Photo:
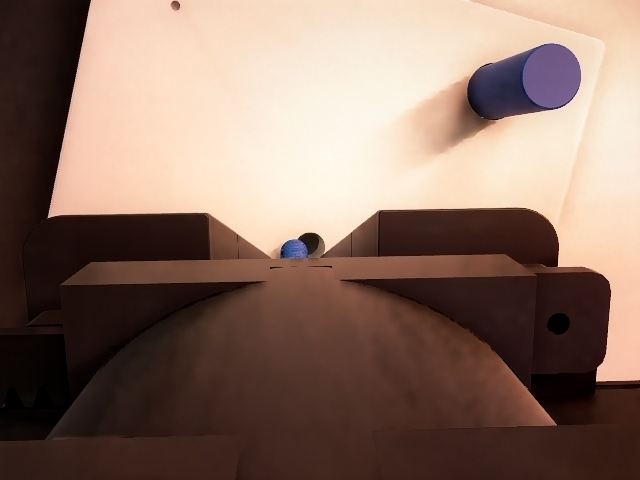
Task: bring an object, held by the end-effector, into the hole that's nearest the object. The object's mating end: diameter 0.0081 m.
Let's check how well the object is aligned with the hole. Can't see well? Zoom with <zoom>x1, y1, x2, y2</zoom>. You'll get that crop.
<zoom>250, 210, 350, 310</zoom>
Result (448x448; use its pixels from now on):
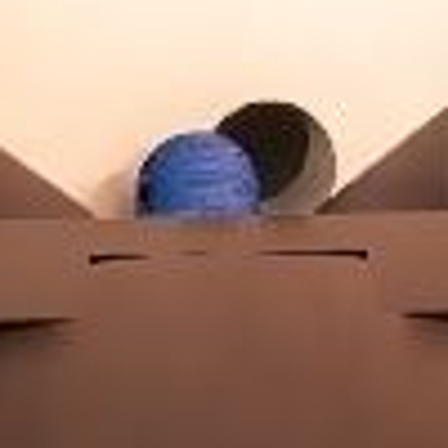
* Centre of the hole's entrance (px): (268, 168)
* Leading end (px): (197, 188)
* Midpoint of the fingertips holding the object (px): (221, 306)
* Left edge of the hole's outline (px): (201, 170)
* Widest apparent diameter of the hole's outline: 134 px
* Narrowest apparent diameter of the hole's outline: 131 px
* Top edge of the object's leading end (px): (197, 130)
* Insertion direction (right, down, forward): [-0.13, -0.13, 0.98]
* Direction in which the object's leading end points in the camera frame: [-0.06, -0.33, 0.94]
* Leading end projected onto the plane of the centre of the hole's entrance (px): (195, 184)
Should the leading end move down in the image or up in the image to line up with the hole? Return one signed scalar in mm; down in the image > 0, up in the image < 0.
-1.0
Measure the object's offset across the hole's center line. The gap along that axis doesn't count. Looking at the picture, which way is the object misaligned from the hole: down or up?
Down
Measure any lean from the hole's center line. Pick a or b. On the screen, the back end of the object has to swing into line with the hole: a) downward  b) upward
b
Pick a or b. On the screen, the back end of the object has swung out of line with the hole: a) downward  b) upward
a
